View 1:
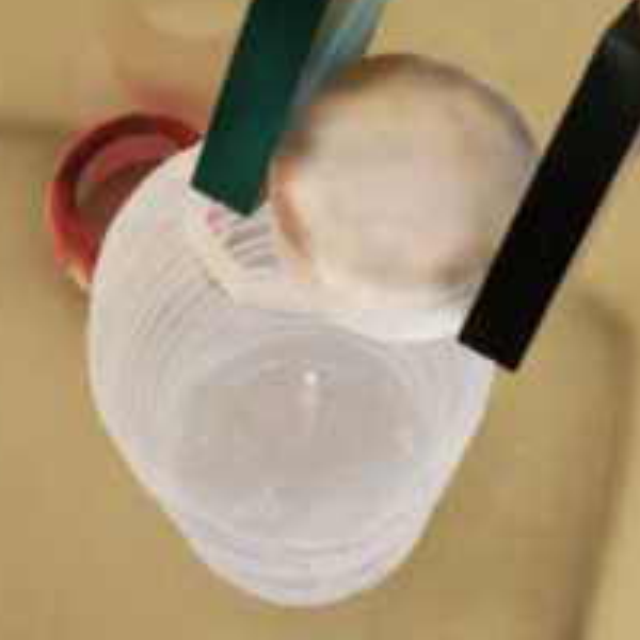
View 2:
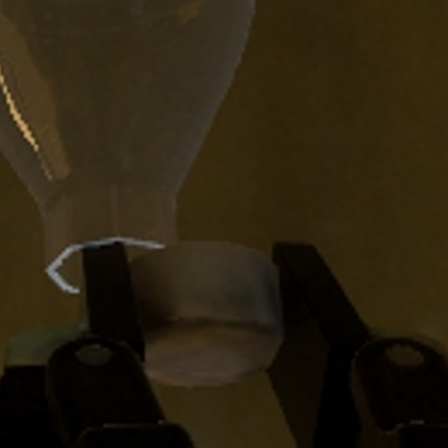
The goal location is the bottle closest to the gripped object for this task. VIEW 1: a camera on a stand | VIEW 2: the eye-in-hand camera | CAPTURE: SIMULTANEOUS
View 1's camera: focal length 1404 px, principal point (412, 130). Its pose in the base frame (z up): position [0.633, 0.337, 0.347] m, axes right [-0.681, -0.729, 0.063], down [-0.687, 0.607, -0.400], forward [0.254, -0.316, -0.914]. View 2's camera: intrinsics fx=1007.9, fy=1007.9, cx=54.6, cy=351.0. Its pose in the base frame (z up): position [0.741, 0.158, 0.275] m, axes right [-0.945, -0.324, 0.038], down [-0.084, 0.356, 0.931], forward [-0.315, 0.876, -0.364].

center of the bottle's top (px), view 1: (284, 191)
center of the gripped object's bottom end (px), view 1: (400, 222)
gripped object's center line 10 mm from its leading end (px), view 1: (405, 183)
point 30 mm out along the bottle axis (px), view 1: (277, 75)
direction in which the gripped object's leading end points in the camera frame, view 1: [-0.06, 0.46, 0.88]
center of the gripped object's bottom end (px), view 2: (195, 280)
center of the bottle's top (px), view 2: (112, 268)
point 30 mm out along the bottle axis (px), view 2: (123, 436)
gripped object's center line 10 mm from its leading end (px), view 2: (198, 333)
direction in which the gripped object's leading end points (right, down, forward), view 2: [0.00, -0.91, 0.42]
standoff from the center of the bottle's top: 0.37 cm
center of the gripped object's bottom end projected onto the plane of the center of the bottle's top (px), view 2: (193, 261)
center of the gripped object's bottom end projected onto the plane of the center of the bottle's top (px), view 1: (399, 233)
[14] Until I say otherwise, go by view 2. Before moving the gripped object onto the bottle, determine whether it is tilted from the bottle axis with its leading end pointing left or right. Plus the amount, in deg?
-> right, 1.7 deg
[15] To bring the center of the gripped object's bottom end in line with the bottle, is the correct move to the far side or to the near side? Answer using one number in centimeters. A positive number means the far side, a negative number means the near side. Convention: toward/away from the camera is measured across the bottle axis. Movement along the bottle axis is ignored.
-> 0.02
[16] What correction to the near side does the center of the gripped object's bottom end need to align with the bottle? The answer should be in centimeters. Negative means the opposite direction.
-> -0.02
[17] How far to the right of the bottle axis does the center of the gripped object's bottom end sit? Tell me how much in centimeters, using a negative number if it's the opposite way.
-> 1.38
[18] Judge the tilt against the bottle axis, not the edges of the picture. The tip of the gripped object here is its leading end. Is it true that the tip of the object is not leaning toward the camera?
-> Yes
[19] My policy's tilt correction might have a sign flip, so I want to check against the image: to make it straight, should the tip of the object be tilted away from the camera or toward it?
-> The tip should be tilted toward the camera.
